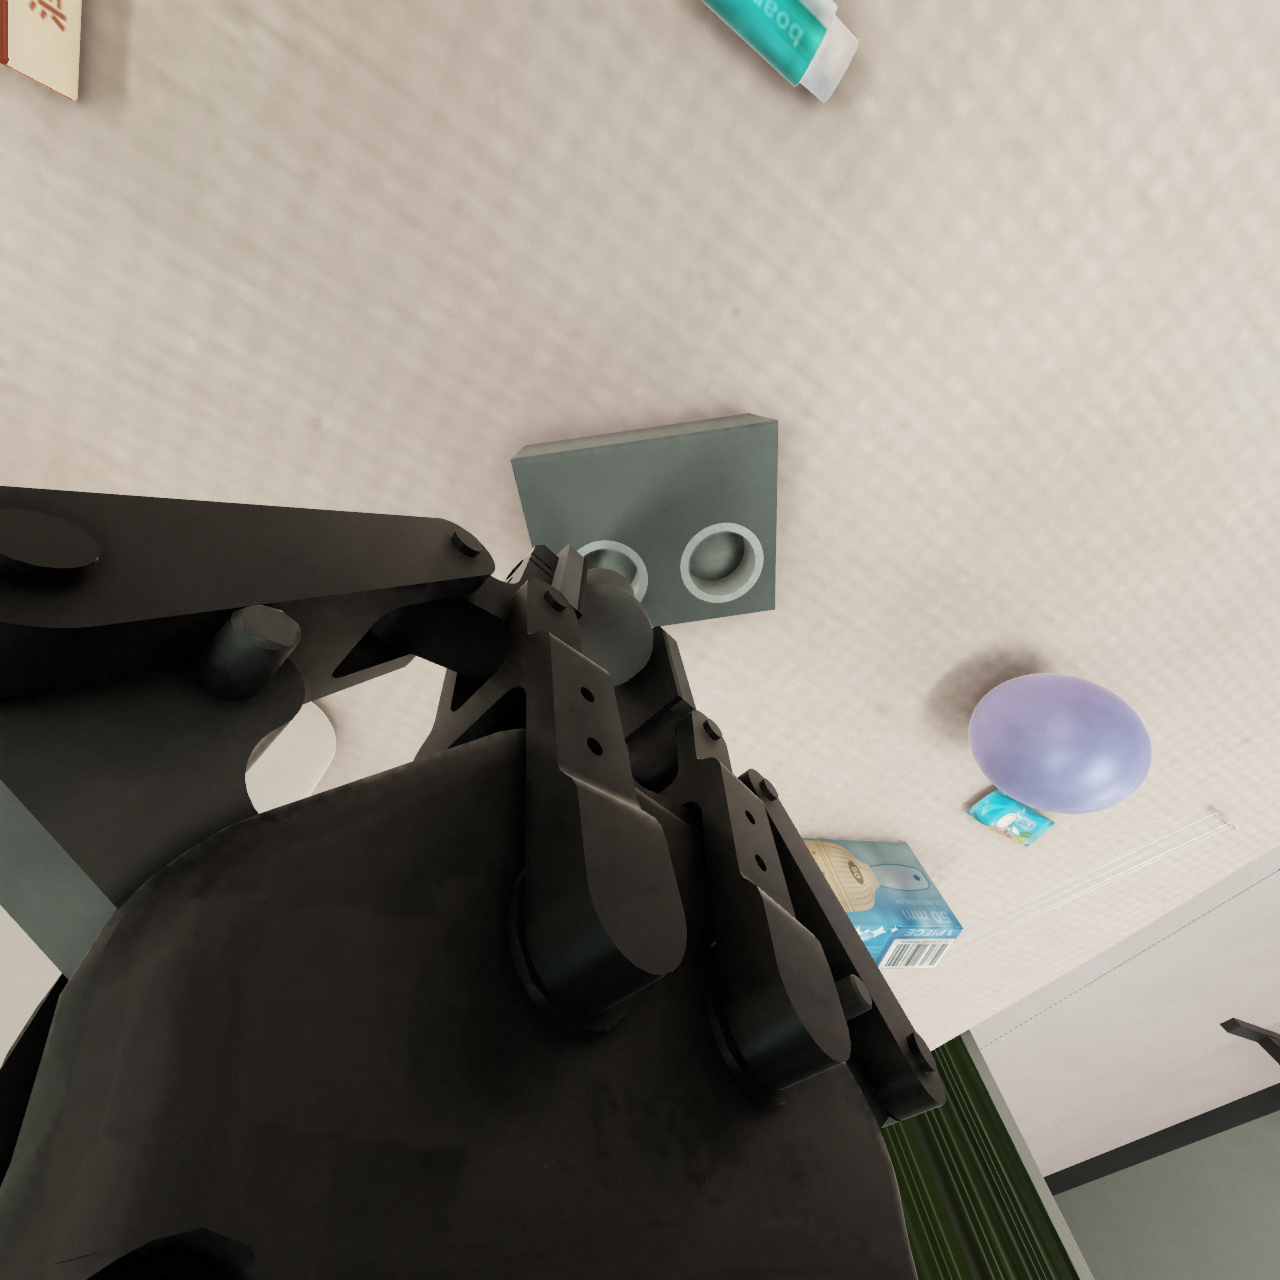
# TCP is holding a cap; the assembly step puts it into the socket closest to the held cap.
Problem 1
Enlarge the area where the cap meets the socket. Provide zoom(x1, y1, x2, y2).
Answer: zoom(510, 500, 680, 670)
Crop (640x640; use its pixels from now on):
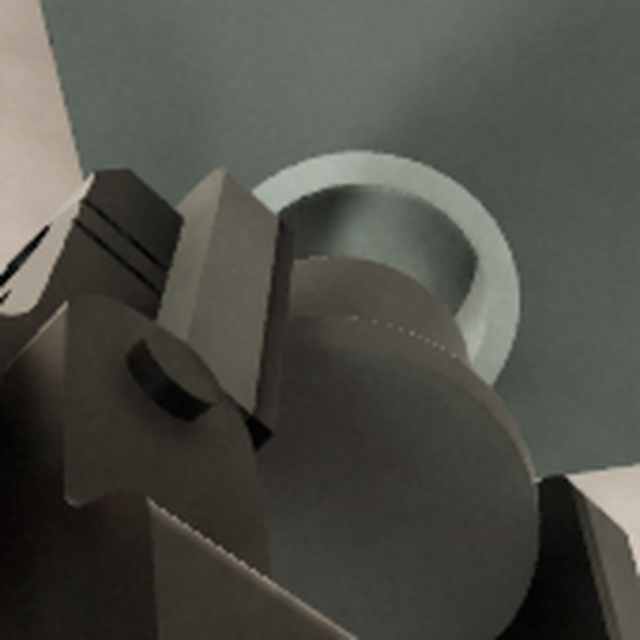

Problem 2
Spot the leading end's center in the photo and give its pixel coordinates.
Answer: [343, 368]

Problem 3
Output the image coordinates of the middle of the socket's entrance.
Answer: [361, 306]

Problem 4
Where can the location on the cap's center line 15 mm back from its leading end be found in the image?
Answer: [334, 455]

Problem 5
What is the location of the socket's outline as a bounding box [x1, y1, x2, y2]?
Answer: [234, 183, 488, 421]

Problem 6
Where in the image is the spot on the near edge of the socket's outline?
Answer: [359, 183]

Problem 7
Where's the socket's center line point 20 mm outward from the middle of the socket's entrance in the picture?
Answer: [364, 397]

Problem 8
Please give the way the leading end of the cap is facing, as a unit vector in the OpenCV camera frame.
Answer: [-0.02, -0.52, 0.85]

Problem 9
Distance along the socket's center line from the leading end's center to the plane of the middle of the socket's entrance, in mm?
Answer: 18.0 mm

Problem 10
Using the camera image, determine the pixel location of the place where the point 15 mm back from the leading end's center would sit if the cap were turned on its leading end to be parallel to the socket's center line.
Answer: [344, 448]

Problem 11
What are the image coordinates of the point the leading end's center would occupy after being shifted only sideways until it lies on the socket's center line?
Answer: [364, 387]

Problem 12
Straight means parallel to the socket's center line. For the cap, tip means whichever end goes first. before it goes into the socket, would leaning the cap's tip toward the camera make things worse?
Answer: yes

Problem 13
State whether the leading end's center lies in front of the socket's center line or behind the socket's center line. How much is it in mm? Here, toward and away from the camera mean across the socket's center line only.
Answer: 1.7 mm in front

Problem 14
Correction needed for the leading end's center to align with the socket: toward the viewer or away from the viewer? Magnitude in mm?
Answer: 1.7 mm away
